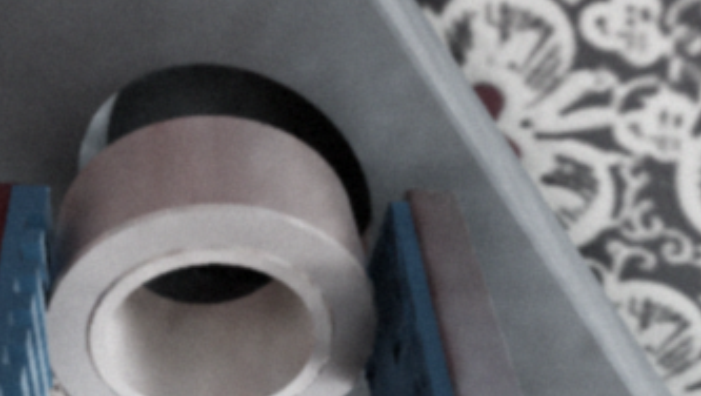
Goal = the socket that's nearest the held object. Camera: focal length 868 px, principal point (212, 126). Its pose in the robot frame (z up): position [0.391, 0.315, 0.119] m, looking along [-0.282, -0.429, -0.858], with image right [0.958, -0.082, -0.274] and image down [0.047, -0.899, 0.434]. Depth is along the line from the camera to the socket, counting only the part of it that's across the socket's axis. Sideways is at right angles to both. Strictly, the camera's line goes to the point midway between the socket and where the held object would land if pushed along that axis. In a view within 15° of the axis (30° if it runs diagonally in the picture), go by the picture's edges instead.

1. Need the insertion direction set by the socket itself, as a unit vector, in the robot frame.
[0.00, 0.00, -1.00]
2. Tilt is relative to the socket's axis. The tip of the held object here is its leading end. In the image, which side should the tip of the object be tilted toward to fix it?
Right
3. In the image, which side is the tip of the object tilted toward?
Left
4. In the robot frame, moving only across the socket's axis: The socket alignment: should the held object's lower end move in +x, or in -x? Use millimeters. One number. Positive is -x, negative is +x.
1
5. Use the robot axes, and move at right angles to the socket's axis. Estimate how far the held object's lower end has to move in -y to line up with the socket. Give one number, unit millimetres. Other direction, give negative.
0
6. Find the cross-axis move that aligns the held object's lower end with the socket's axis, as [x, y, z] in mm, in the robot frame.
[-0.6, 0.1, 0.0]
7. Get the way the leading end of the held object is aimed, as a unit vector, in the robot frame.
[-0.30, 0.13, -0.95]
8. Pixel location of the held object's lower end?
(206, 238)
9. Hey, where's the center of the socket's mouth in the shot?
(218, 204)
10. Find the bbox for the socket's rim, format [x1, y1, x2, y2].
[78, 64, 370, 327]
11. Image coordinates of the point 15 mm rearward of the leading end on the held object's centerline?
(210, 318)
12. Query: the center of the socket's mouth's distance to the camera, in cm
12.5 cm
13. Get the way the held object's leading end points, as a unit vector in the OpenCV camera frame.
[-0.04, -0.54, 0.84]
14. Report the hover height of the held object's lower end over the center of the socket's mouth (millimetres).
8 mm
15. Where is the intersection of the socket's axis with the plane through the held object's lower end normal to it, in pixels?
(201, 237)
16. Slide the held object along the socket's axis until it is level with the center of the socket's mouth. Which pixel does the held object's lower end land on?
(222, 205)
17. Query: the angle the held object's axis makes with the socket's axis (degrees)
19°
